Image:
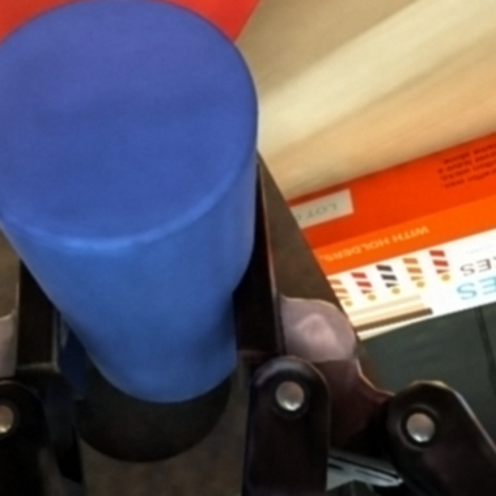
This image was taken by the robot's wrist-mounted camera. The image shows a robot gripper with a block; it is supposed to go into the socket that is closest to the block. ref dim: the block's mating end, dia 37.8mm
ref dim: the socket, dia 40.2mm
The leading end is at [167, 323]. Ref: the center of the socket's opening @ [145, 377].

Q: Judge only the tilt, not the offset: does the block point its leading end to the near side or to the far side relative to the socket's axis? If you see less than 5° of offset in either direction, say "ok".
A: far side
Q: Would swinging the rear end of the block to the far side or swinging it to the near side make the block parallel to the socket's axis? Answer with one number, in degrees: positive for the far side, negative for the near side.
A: +6
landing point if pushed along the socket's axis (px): [171, 337]
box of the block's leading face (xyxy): [85, 248, 250, 403]
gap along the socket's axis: 7.6 mm
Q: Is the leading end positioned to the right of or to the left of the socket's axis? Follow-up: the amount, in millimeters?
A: 9.1 mm right
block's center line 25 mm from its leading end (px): [154, 278]
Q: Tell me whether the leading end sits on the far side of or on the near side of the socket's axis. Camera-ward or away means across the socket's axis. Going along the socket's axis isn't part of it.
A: far side
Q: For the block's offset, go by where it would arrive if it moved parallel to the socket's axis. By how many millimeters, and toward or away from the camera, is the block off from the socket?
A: 7.6 mm away from the camera.
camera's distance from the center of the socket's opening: 16.0 cm
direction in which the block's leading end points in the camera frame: [0.07, 0.32, 0.95]
